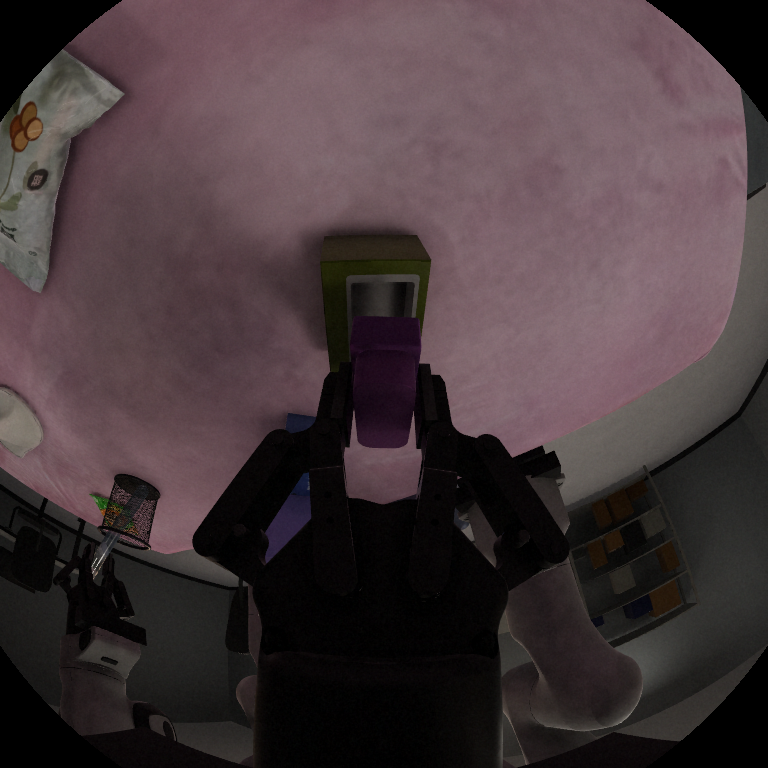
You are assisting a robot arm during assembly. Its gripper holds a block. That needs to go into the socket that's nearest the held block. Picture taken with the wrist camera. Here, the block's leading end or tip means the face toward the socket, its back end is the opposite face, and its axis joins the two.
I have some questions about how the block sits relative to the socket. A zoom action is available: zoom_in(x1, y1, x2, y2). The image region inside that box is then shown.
zoom_in(290, 260, 530, 500)
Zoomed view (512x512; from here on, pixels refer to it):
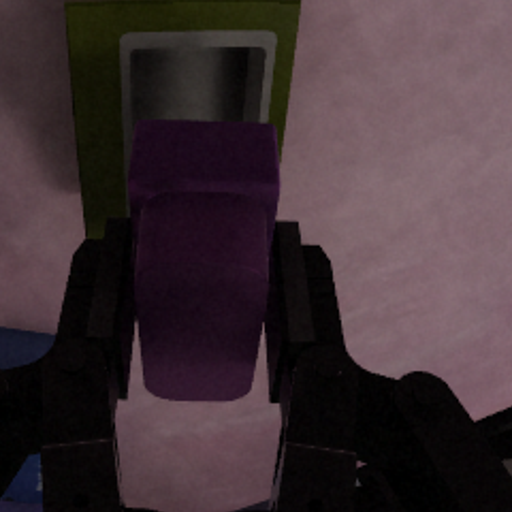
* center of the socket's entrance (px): x=194, y=152
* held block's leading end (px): x=202, y=215
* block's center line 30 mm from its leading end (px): x=200, y=316
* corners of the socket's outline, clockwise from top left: x=129, y=49, x=266, y=46, x=246, y=236, x=135, y=241
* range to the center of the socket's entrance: 19.2 cm
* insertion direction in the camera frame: [-0.10, -0.71, 0.69]
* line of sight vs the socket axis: 37°
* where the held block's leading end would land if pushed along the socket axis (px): x=192, y=152
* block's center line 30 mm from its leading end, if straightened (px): x=217, y=306

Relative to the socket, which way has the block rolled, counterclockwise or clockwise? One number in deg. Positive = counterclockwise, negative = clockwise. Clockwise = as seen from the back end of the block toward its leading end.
+1

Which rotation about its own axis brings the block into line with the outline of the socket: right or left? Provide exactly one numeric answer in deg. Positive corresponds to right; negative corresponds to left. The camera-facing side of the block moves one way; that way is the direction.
+1

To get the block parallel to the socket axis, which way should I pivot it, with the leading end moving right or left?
left

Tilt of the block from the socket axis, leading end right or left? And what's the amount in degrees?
right, 8°

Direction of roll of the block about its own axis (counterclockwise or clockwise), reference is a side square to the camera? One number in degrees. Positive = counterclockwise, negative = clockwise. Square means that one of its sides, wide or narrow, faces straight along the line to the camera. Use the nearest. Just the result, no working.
0

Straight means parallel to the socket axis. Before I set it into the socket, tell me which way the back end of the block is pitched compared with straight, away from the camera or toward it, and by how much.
Away from the camera by 6°

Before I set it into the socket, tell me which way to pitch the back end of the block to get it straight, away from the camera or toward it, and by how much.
Toward the camera by 6°
